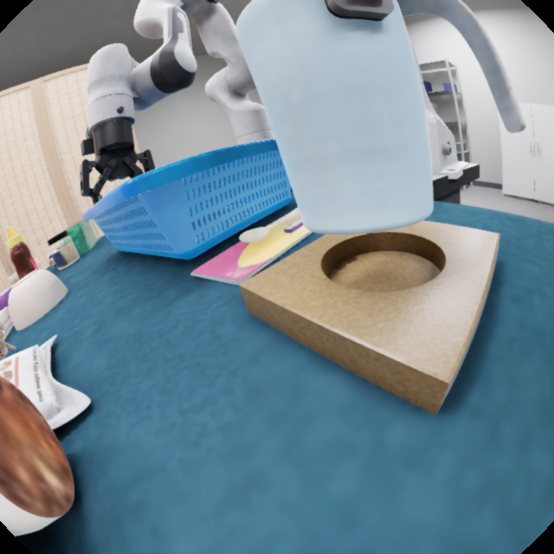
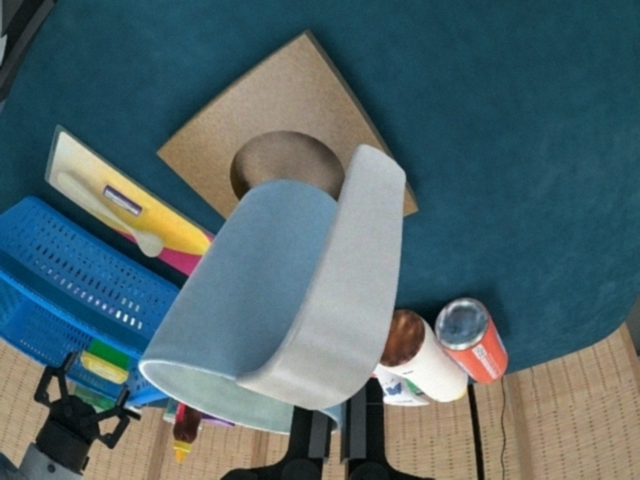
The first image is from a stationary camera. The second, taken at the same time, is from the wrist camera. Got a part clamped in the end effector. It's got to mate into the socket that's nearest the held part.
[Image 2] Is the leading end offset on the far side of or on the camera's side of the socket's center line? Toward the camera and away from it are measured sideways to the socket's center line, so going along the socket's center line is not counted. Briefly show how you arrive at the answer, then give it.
Image 2: leading end at [292, 224], socket at [286, 183]
Image 1: leading end at [368, 216], socket at [383, 255]
Let g be the gap along the axis, d the offset away from image 2's camera, and s the offset to the right in image 2
s ≈ 8.2 mm
In image 2 it looks 21.5 mm out along the axis: 0.6 g + 0.8 d - 0.03 s = 21.5
In image 1 it looks 18.9 mm out along the axis: 0.9 g - 0.1 d - 0.43 s = 18.9
Solving: g = 25.8 mm, d = 7.8 mm
Answer: Far side
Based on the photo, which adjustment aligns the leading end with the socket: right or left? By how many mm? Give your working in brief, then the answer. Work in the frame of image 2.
Leading end at [292, 224], socket at [286, 183]
Gap along the axis ≈ 26.0 mm
Pushed straight in, it lands at [297, 195]
Its miss has a component of 13.4 px right
Scale that way ≈ 1.64 px/mm
Offset = 13.4 / 1.64 = 8.2 mm
Answer: 8.2 mm left
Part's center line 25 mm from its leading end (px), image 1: [359, 165]
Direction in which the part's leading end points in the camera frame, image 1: [0.23, 0.90, 0.37]
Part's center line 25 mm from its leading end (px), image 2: [282, 257]
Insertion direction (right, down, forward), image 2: [0.06, -0.71, 0.70]
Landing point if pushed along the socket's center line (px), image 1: [372, 264]
